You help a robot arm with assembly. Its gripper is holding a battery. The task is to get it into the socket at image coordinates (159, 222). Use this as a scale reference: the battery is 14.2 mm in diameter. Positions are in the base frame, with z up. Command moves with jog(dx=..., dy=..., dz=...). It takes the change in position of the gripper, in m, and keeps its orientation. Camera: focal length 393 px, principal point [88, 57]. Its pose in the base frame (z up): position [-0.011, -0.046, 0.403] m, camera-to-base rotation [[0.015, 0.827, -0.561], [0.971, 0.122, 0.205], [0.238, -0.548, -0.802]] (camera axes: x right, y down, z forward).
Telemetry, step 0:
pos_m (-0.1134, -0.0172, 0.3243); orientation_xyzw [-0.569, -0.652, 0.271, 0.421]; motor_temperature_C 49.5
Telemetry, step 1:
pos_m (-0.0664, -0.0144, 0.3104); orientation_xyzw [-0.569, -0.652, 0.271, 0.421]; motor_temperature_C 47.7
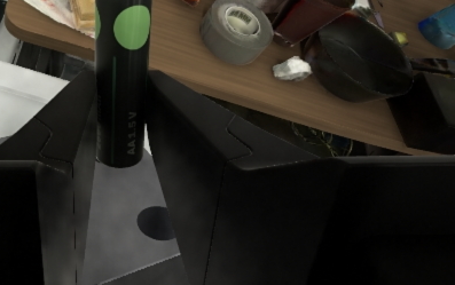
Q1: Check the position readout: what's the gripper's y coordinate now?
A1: -0.0144 m
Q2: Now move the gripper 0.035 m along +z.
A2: jog(dx=0.0000, dy=0.0000, dz=0.0350)
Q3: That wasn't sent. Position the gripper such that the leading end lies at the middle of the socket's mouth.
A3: jog(dx=0.0134, dy=0.0206, dz=-0.0233)
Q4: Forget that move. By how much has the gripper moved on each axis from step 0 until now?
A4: (0.0470, 0.0028, -0.0139)
